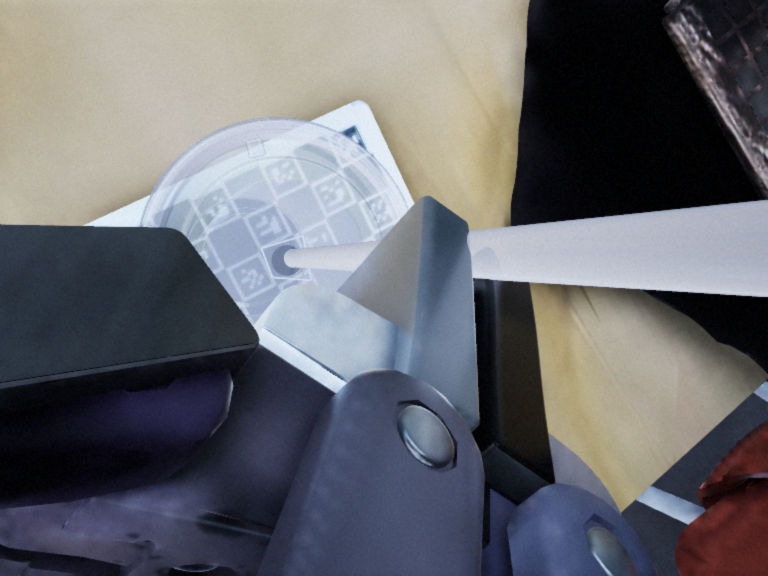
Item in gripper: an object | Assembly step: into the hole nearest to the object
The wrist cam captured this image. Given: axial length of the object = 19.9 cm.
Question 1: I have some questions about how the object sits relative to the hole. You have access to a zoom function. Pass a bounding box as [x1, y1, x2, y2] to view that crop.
[240, 210, 340, 310]
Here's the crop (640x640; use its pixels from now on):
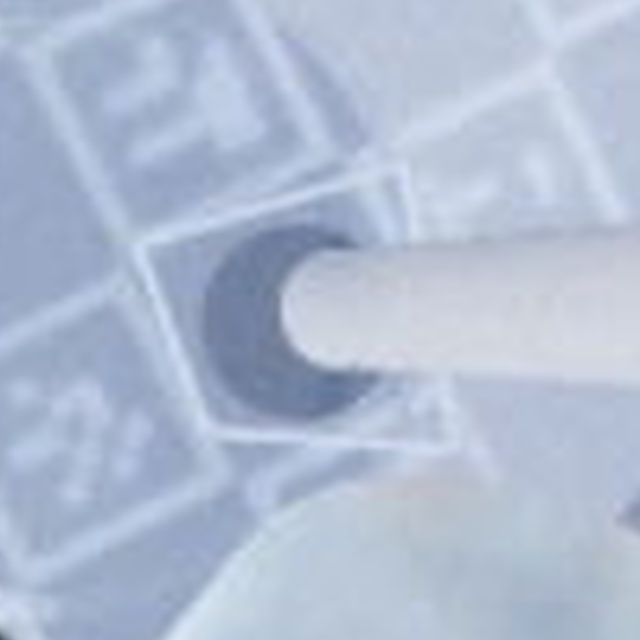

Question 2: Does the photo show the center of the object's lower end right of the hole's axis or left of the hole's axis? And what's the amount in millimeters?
Left, 2.7 mm

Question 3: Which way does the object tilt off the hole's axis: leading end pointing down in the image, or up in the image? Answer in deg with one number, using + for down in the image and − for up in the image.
0

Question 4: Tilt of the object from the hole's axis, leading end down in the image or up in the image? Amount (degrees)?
0°

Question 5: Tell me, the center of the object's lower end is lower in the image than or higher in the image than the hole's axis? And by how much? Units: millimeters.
Higher, 0.5 mm

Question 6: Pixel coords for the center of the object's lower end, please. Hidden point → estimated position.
(340, 309)

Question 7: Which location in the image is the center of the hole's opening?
(329, 317)

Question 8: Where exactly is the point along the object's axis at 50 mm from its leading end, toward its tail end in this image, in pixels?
(531, 305)

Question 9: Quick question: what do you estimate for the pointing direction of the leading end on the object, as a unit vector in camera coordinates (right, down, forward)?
[-0.28, -0.04, 0.96]

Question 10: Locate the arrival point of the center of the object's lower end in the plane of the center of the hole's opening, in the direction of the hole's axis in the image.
(280, 308)

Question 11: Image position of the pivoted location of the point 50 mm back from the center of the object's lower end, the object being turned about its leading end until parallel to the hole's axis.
(541, 312)

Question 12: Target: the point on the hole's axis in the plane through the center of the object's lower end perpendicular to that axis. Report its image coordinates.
(393, 318)
